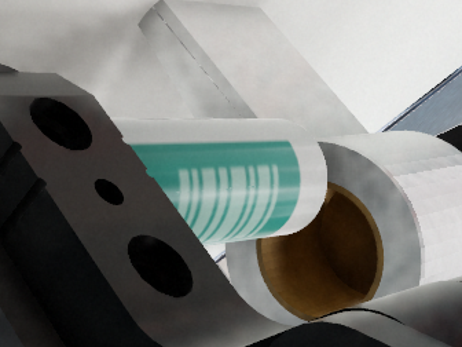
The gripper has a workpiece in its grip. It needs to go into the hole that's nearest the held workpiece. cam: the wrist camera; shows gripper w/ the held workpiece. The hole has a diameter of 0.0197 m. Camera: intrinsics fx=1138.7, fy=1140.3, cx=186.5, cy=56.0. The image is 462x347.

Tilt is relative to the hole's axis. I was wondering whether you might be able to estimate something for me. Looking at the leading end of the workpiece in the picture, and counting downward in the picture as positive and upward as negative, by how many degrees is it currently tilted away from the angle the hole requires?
+3°

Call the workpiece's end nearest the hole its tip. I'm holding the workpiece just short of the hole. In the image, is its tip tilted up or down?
Down

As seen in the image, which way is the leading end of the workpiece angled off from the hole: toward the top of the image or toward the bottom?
bottom

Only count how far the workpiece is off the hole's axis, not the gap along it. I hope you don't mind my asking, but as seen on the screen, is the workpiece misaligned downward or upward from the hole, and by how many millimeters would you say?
Upward, 12.0 mm

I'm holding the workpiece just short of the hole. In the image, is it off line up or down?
up

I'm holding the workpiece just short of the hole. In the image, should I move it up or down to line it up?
down

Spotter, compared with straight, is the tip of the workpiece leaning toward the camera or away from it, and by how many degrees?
Toward the camera, 3°
